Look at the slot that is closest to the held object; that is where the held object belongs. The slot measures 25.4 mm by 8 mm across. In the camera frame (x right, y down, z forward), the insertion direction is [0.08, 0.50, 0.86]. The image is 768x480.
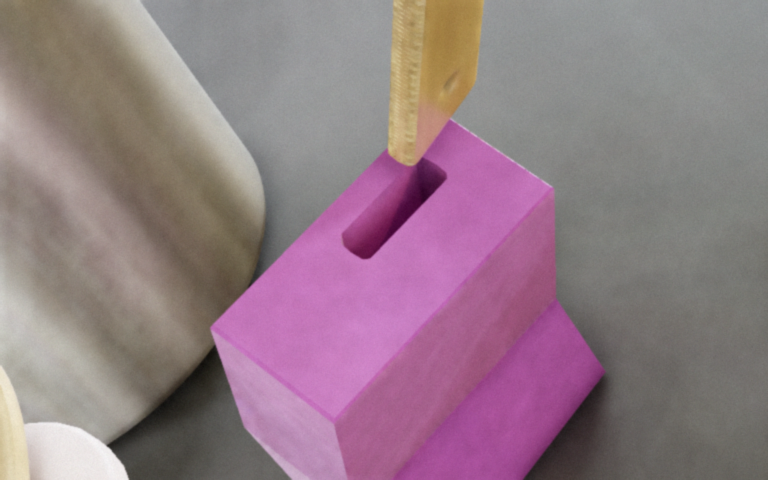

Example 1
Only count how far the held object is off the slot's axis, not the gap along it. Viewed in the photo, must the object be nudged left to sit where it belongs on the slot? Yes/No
Yes
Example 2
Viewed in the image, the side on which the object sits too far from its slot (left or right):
Right
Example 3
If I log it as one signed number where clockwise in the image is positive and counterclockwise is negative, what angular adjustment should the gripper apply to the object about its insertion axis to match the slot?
7°
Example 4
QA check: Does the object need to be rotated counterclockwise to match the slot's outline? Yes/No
No
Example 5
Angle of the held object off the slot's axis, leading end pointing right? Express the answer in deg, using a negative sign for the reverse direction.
-4
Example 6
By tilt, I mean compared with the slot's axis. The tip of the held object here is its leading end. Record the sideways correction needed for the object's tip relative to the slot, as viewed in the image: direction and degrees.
Right, 4°
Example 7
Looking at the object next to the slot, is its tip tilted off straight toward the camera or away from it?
Its tip is tilted off away from the camera.
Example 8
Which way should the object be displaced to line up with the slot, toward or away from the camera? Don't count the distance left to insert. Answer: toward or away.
toward
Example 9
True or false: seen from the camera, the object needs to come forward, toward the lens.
True
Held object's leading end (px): (431, 119)
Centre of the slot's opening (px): (393, 207)
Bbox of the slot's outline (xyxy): [334, 153, 451, 263]
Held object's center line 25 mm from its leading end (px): (436, 67)
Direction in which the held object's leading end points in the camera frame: [-0.01, 0.32, 0.95]
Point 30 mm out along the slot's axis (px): (380, 122)
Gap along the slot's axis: 5.6 mm
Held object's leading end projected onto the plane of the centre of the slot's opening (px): (433, 135)
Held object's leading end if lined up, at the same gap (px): (391, 192)
